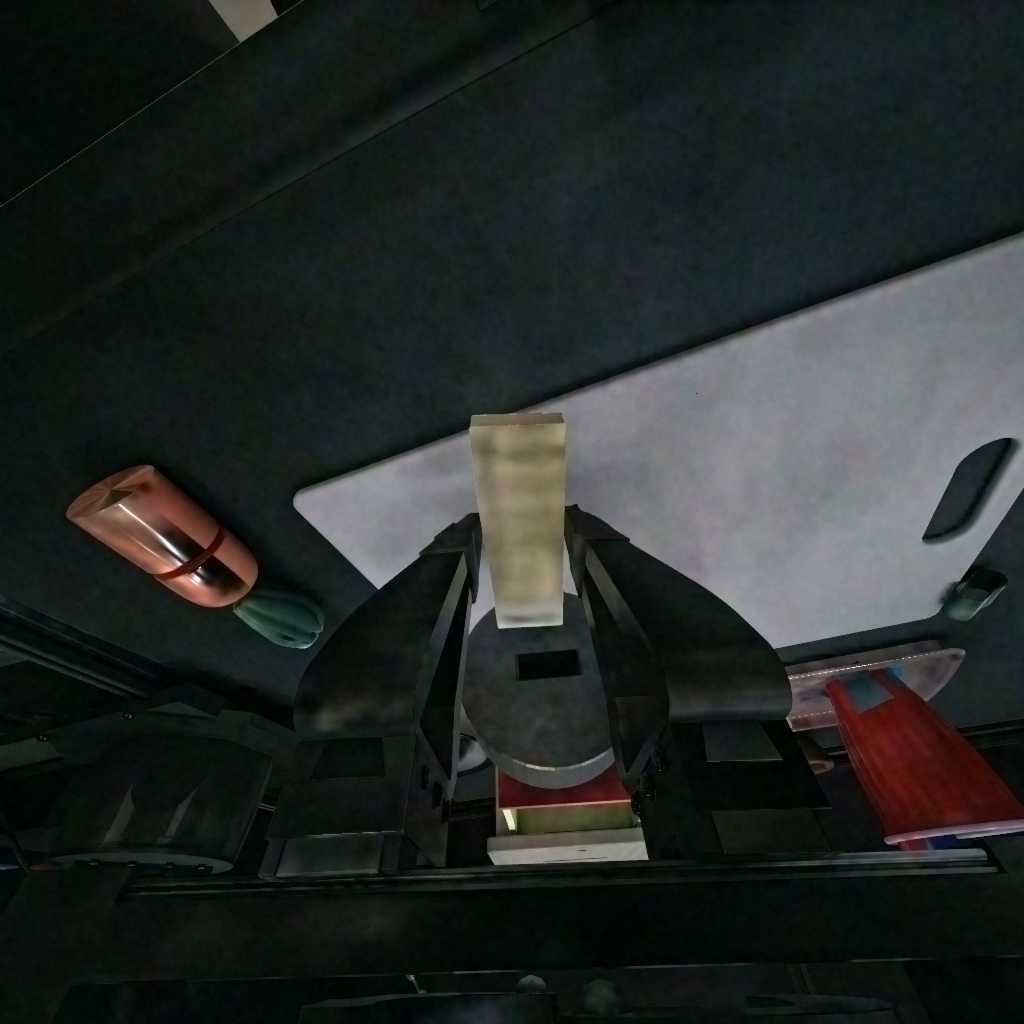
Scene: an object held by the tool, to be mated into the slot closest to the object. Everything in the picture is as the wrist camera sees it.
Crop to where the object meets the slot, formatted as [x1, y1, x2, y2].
[300, 340, 700, 740]
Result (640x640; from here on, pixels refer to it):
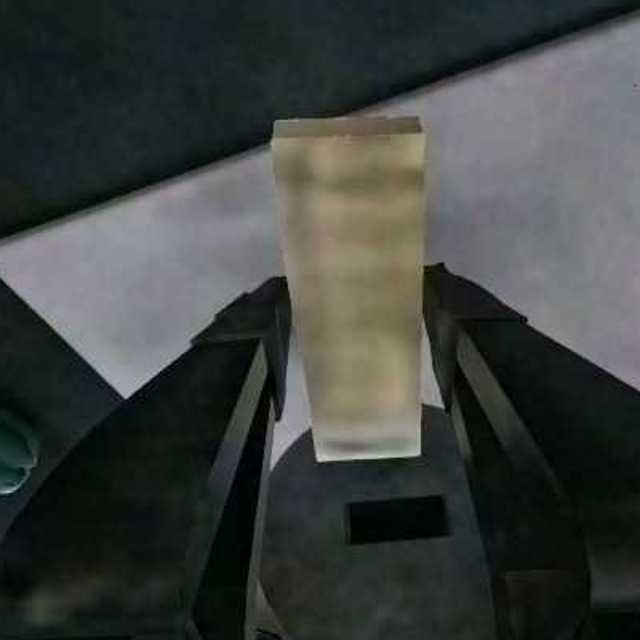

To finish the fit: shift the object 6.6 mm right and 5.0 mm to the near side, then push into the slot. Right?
No. Swing the object's back end 11° to the near side, pivoting on its leading end. Then make that move, and push it straight in.

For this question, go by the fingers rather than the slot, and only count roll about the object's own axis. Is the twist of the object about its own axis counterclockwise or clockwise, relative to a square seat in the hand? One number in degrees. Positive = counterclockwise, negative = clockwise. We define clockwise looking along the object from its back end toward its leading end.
0

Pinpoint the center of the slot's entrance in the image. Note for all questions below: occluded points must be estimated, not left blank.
(397, 519)

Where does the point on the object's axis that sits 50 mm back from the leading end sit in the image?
(357, 265)

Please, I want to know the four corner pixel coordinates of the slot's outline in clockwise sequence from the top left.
(347, 503), (442, 495), (450, 535), (349, 543)

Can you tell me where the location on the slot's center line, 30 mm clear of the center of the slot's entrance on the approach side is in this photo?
(396, 457)

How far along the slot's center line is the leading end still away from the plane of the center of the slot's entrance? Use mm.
28.1 mm

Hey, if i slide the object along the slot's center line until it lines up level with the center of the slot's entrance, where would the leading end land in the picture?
(371, 501)
